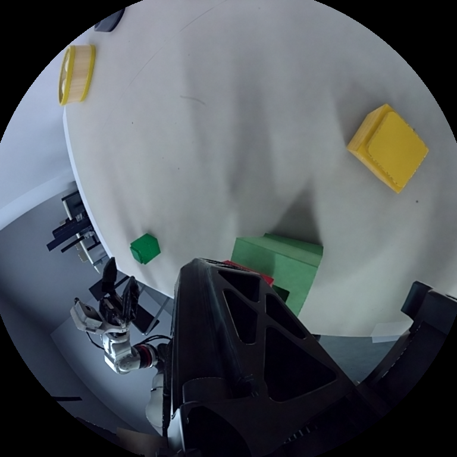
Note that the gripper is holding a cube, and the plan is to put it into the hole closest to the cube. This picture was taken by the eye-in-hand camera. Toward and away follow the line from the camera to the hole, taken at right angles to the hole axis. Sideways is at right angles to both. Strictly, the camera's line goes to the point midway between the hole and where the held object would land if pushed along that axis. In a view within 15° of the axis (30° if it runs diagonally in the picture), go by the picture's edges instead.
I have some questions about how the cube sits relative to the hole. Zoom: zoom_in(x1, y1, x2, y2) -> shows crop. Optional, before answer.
zoom_in(200, 200, 340, 340)
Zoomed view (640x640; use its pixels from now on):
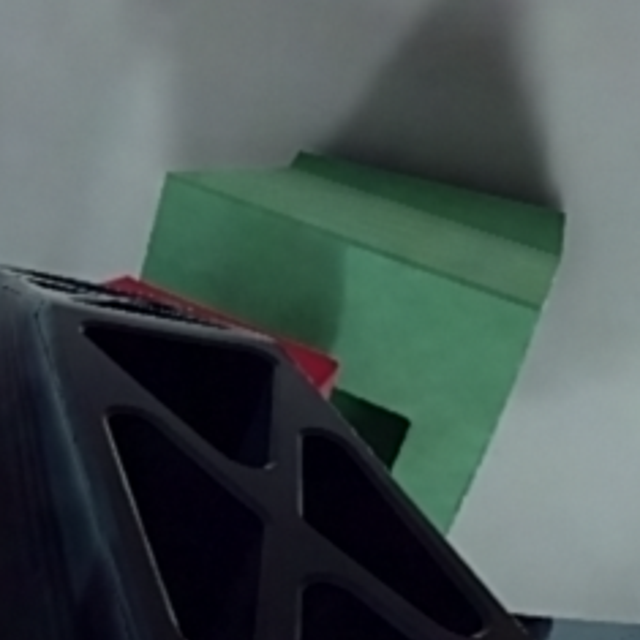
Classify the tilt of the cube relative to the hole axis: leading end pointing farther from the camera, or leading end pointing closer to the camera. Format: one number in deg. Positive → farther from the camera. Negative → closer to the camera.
+4.0
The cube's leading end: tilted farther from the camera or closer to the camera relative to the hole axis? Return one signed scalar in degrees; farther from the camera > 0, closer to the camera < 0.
+4.0
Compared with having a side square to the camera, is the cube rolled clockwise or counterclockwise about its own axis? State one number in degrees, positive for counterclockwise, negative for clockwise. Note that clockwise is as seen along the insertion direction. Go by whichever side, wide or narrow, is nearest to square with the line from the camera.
+30.7
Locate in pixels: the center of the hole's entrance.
[257, 475]
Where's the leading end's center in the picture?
[193, 421]
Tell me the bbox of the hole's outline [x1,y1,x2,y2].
[131, 320, 413, 619]
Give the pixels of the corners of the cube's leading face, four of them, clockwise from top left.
[123, 273], [341, 361], [262, 561], [71, 465]
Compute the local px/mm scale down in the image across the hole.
6.9
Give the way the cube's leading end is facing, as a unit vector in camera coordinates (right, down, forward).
[0.48, 0.01, 0.88]
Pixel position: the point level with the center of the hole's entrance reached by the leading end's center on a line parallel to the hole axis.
[218, 407]
